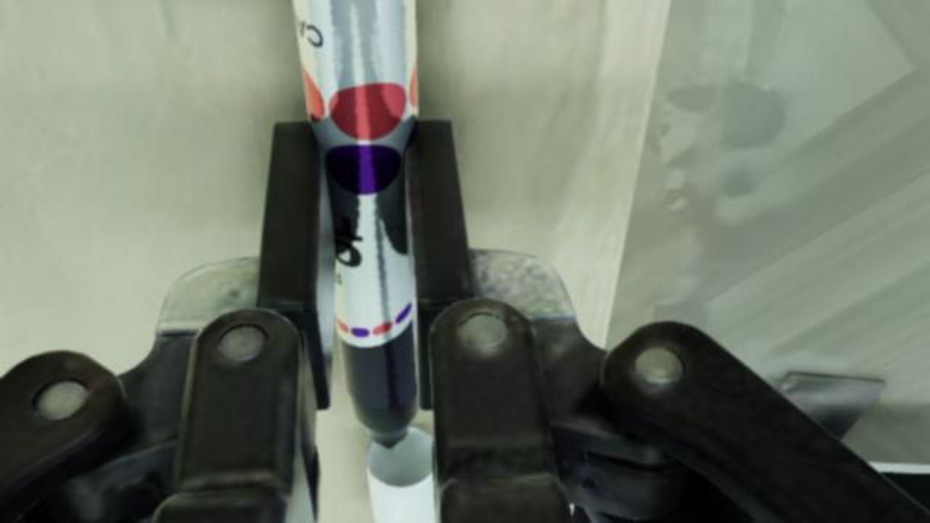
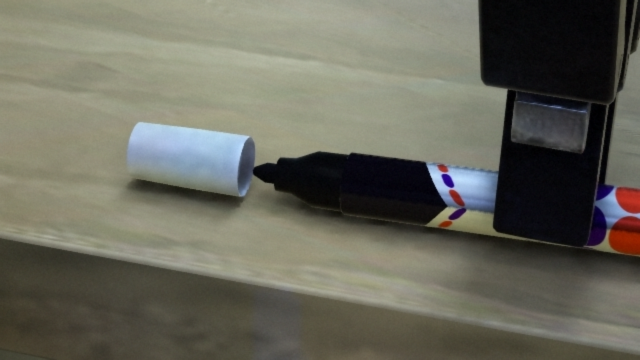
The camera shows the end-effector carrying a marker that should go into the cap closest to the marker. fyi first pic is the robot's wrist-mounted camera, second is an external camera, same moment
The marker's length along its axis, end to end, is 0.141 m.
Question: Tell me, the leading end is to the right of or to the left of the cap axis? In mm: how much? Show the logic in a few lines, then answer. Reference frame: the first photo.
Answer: Leading end at (389, 446), cap at (402, 455)
Gap along the axis ≈ 0.9 mm
Pushed straight in, it lands at (389, 448)
Its miss has a component of 11.6 px left
Scale that way ≈ 5.07 px/mm
Offset = 11.6 / 5.07 = 2.3 mm
Final answer: left, 2.3 mm

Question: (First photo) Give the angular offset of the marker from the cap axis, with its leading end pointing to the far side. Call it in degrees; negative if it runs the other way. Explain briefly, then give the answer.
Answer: If it were straight, the marker would be seen about 34° from end-on
It's seen about 33° from end-on
Its rear end leans 34 - 33 = 1° to the near side, so its leading end points to the far side
Final answer: 1

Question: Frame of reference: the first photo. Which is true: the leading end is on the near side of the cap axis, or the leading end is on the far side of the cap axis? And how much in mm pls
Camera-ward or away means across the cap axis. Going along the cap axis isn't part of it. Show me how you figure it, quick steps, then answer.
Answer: The first photo: leading end at (389, 446), cap at (402, 455)
The second photo: leading end at (252, 170), cap at (246, 166)
Let g be the gap along the axis, d the offset away from the first photo's camera, and s the offset to the right in the first photo
s ≈ -2.3 mm
In the first photo it looks 2.1 mm out along the axis: 0.55 g + 0.83 d + 0.01 s = 2.1
In the second photo it looks 1.7 mm out along the axis: 0.97 g + 0.12 d - 0.23 s = 1.7
Solving: g = 1.0 mm, d = 1.9 mm
Final answer: far side, 1.9 mm

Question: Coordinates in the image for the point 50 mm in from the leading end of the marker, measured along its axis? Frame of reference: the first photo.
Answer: (376, 276)

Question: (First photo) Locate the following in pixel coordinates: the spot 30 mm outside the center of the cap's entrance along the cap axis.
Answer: (394, 360)

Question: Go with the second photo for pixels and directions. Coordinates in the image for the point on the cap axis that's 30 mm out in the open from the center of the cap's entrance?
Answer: (370, 185)

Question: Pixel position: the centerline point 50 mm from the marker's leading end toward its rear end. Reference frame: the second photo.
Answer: (460, 198)

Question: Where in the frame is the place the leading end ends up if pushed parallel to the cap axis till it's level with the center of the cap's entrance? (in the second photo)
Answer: (249, 170)
